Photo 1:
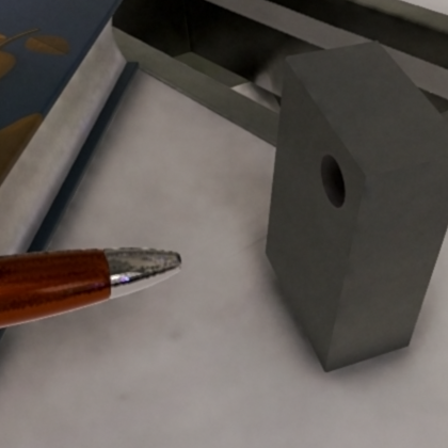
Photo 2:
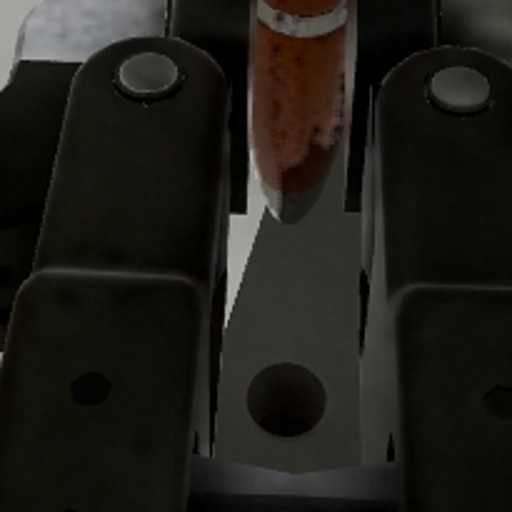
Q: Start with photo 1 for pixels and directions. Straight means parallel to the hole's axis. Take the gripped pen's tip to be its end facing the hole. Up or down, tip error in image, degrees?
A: Down 5°

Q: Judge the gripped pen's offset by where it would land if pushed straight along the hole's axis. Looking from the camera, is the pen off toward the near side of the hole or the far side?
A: Far side

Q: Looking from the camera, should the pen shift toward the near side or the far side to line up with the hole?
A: Near side

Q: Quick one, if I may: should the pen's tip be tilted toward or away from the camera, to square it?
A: Toward

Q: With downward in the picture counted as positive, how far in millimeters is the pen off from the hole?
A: +8.6 mm
